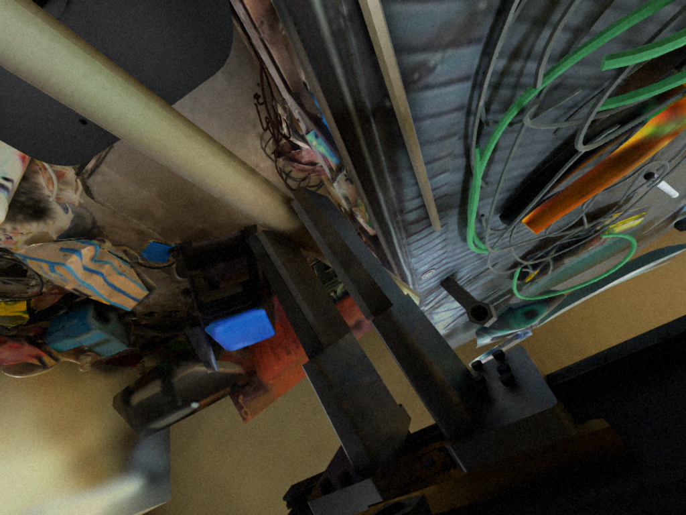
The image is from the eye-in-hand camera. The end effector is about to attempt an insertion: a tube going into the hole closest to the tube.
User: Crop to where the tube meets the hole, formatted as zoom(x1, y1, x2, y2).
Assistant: zoom(340, 210, 500, 370)
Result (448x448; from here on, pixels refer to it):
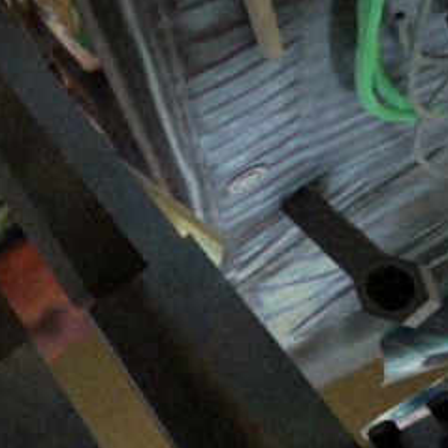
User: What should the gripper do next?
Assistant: Tilt the tube's rear end 3 degrees right and 12 degrees down in the image, pivoting on its leading end. Move the tube 14.0 mm right and 3.0 mm up in the image. Then push it straight in.
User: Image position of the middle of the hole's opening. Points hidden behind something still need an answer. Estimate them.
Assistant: (389, 287)
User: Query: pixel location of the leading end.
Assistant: (193, 254)
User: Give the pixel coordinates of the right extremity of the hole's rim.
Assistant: (414, 286)
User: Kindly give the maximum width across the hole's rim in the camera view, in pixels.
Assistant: 50
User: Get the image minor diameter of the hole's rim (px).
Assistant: 44
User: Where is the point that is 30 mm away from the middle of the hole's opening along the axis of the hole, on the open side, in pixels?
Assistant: (368, 280)
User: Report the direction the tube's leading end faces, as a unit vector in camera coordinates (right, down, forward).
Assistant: [0.63, 0.43, 0.65]
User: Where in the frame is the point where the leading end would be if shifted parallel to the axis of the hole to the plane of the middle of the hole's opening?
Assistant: (348, 298)
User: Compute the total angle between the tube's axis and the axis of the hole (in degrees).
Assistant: 12
